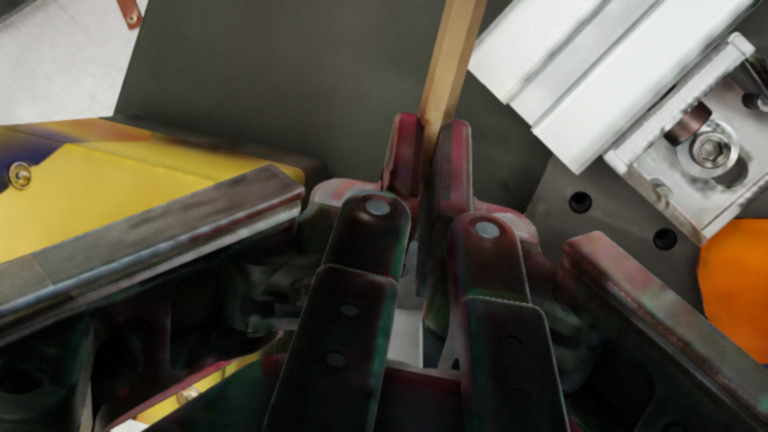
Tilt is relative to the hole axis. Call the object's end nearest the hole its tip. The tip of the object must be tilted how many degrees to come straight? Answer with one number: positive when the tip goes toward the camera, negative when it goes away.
+16°
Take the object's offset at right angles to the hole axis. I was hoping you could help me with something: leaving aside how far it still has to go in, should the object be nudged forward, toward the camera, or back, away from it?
forward
